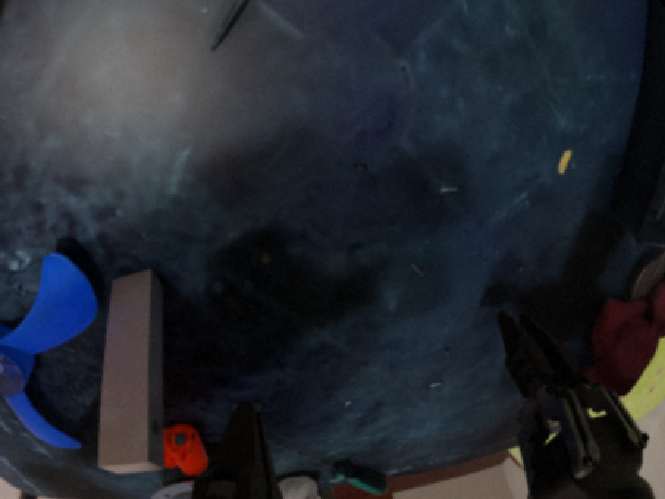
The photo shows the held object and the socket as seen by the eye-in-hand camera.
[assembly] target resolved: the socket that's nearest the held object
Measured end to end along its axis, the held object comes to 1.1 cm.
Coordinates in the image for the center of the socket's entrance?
(155, 427)

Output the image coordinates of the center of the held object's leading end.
(234, 414)

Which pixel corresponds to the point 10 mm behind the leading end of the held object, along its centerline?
(258, 407)

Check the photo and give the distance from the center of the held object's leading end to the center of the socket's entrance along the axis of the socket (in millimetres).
34.3 mm

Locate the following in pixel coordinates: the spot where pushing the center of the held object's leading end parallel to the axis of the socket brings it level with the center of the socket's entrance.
(153, 427)

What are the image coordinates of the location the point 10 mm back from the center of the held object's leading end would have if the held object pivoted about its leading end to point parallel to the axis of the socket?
(259, 409)

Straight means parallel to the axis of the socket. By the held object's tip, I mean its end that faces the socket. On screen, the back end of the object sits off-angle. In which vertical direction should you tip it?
Down

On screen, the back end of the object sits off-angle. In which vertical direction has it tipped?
Up

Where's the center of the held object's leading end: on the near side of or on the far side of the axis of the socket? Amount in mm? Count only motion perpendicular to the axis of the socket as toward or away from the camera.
near side, 1.6 mm
